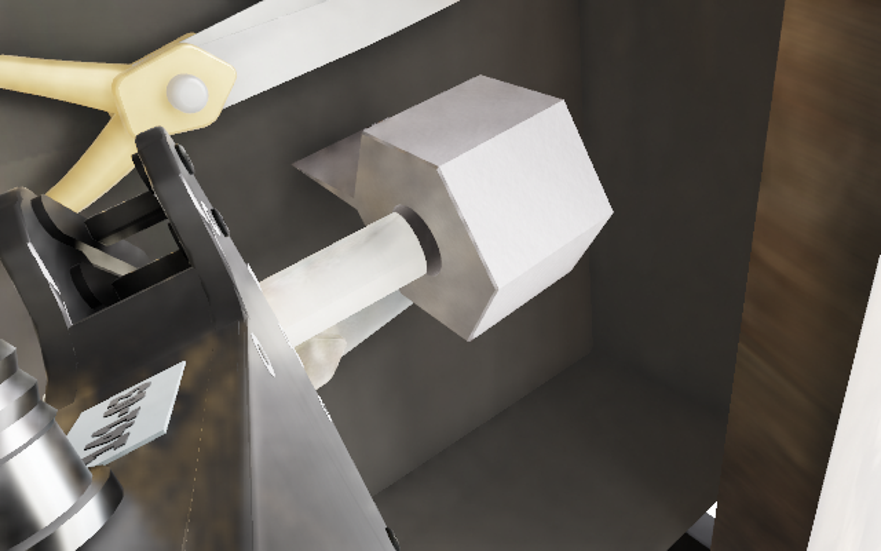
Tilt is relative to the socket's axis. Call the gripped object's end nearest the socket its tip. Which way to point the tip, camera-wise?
Away from the camera.
